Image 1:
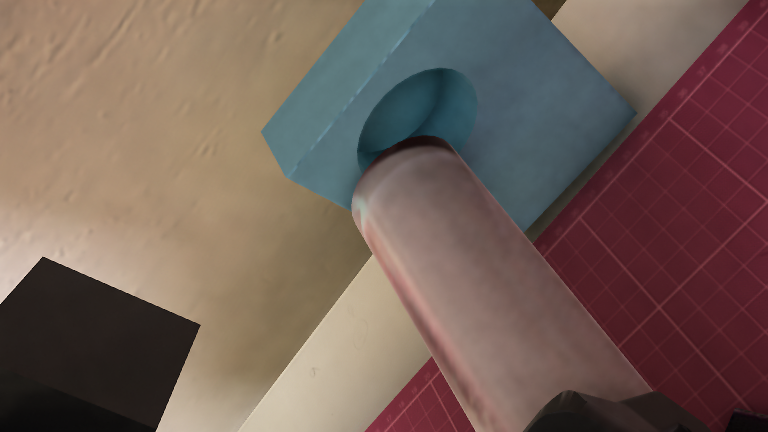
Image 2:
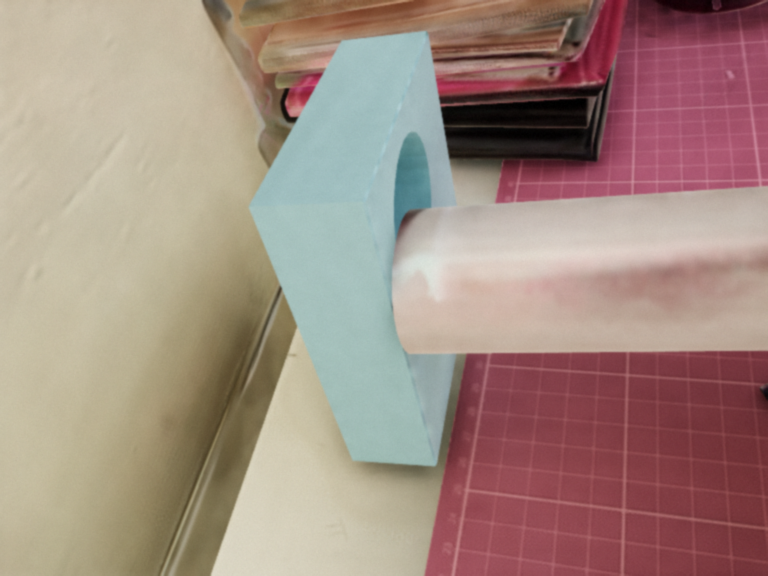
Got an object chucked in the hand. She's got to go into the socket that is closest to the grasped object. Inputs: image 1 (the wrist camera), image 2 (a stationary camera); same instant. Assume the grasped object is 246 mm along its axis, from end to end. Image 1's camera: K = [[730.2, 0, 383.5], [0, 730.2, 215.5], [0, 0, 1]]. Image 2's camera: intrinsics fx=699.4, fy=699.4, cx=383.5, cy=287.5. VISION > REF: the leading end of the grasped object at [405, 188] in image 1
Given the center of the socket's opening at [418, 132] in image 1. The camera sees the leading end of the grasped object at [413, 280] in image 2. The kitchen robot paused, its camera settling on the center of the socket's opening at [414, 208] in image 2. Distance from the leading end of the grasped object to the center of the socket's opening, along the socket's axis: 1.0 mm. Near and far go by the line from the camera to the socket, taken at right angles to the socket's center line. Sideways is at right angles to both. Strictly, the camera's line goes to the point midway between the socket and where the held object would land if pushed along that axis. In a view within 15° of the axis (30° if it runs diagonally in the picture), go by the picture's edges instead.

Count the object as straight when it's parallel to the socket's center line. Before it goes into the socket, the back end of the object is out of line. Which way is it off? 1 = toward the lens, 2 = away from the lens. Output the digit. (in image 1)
1

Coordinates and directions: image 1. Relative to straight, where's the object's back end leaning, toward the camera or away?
It's leaning toward the camera.

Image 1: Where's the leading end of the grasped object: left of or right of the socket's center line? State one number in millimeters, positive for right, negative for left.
-15

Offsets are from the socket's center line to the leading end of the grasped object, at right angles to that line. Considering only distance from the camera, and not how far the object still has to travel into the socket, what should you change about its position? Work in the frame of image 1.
Move it closer to the camera

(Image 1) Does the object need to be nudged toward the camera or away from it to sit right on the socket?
Toward it

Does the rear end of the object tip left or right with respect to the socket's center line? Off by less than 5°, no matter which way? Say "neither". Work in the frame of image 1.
neither

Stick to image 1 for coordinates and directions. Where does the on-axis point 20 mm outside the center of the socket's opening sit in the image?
[445, 164]

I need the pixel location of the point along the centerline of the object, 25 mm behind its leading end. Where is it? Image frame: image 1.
[434, 230]

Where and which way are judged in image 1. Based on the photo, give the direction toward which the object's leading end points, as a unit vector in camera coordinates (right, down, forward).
[-0.36, -0.58, 0.73]

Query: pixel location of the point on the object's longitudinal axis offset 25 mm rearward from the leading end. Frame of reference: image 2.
[500, 277]

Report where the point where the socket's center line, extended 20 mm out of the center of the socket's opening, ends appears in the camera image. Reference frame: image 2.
[482, 205]

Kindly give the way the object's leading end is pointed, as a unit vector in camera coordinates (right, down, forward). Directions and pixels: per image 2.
[-0.95, 0.03, 0.32]

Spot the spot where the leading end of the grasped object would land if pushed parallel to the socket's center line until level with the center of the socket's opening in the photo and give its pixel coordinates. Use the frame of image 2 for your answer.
[410, 280]

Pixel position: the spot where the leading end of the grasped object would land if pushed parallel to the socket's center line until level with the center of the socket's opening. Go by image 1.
[404, 186]
